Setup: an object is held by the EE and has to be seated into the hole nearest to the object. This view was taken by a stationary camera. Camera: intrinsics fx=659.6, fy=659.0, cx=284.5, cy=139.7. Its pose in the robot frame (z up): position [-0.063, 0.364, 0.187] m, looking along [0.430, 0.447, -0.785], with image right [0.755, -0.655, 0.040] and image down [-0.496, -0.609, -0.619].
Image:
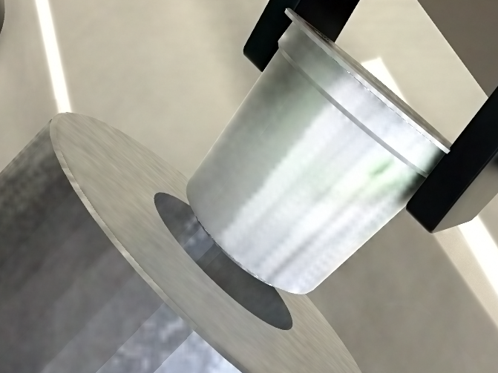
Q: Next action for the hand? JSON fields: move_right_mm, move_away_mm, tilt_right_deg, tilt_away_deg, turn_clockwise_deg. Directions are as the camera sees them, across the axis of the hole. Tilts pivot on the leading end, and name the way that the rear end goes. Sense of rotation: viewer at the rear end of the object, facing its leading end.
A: {"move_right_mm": -0.5, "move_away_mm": -0.6, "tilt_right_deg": 3, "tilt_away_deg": 9, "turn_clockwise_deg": 0}
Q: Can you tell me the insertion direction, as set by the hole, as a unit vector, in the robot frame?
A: [-0.87, 0.03, -0.49]
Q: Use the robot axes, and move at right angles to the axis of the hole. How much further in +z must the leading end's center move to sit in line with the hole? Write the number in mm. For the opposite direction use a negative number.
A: 0.7
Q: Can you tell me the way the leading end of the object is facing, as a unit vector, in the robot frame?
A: [-0.77, 0.04, -0.63]
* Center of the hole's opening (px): [224, 258]
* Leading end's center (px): [246, 239]
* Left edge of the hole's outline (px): [158, 192]
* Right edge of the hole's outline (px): [292, 325]
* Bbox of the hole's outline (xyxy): [154, 192, 292, 330]
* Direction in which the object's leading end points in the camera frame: [-0.64, 0.75, 0.18]
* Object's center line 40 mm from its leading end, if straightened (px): [373, 108]
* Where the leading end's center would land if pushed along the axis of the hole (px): [226, 259]
